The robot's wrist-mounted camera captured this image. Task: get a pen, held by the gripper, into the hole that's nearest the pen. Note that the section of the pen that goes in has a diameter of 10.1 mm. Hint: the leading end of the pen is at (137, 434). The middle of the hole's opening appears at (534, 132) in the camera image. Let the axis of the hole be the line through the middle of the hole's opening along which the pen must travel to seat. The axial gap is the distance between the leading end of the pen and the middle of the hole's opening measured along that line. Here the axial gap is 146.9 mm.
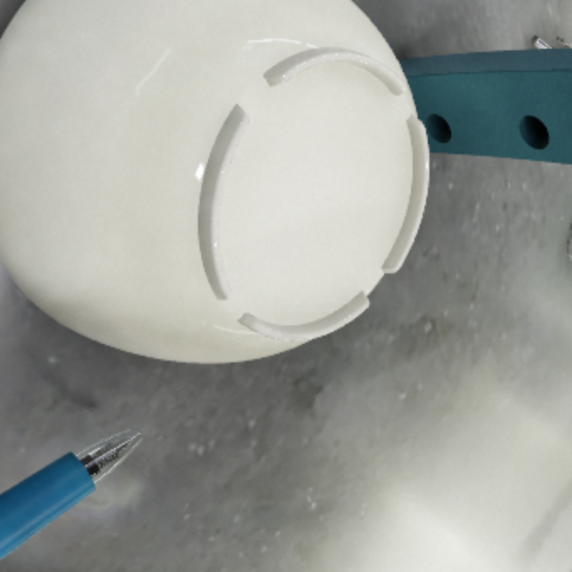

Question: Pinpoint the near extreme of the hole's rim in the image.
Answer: (544, 124)

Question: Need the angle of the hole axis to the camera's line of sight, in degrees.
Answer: 40.6°

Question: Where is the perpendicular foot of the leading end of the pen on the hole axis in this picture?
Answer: (131, 421)

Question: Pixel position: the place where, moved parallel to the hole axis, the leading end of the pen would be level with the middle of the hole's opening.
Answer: (532, 146)

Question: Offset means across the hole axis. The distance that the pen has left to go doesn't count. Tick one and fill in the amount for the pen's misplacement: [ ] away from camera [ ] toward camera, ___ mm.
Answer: Away from camera, 4.0 mm

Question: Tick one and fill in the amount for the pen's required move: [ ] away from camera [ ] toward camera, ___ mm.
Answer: Toward camera, 4.0 mm

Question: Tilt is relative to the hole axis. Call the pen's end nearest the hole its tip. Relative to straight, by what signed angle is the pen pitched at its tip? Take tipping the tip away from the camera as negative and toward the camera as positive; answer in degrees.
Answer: -7.9°

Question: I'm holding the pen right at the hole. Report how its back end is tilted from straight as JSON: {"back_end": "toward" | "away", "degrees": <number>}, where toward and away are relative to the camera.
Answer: {"back_end": "toward", "degrees": 7.9}

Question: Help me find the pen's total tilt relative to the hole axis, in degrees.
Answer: 8.1°
